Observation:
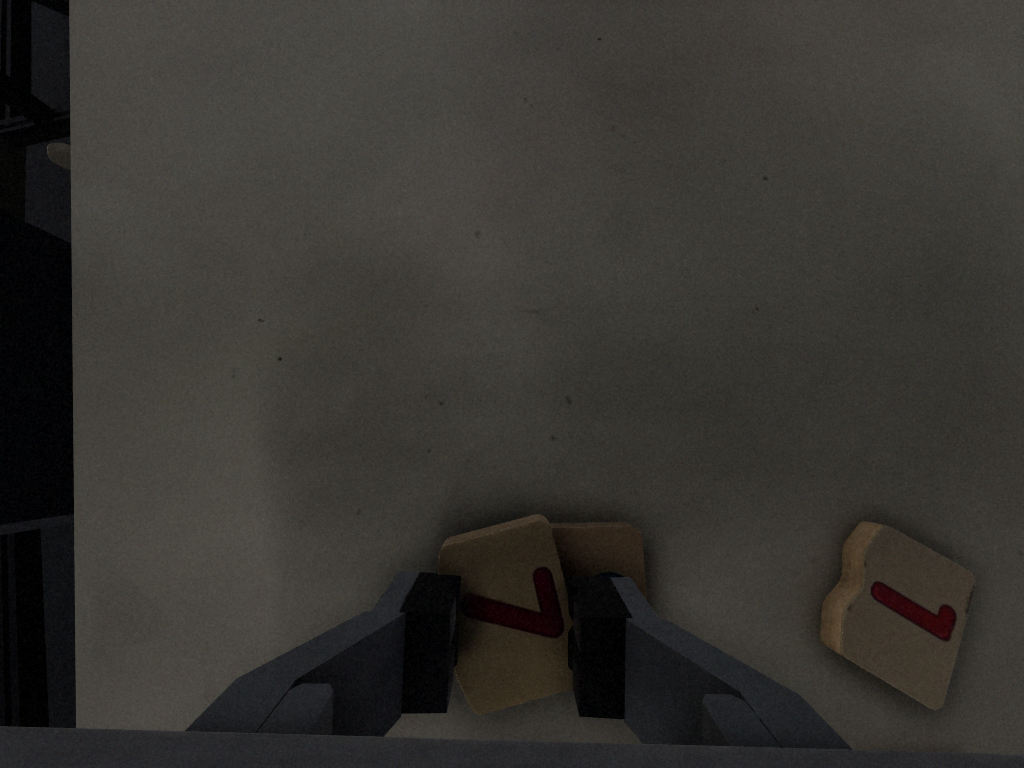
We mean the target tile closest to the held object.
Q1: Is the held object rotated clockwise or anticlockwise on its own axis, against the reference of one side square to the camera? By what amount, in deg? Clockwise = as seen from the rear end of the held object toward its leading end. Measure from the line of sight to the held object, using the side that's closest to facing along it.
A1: anticlockwise, 15 degrees
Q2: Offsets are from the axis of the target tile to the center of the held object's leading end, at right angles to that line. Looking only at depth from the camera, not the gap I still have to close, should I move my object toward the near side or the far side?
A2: Toward the far side.
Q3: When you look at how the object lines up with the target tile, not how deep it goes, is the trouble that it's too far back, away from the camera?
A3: No
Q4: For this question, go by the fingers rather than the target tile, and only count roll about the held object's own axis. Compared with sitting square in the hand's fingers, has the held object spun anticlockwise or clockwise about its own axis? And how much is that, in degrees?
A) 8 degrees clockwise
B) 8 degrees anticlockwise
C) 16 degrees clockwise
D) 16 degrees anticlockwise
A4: D
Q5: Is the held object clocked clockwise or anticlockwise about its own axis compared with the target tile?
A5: anticlockwise
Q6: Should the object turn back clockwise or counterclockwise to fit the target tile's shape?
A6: clockwise
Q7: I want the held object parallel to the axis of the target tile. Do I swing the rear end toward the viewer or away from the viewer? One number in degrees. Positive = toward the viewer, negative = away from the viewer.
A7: 4
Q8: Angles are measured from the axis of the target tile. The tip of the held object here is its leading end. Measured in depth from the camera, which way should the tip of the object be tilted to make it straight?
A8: Away from the camera
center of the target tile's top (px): [592, 602]
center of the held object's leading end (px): [508, 601]
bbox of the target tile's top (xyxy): [534, 525, 654, 687]
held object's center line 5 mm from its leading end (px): [507, 613]
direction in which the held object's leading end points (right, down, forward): [0.00, 0.12, 0.99]
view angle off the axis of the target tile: 26 degrees
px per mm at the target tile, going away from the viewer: 4.4
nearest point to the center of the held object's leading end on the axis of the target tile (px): [596, 610]
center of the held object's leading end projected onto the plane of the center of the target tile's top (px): [507, 594]
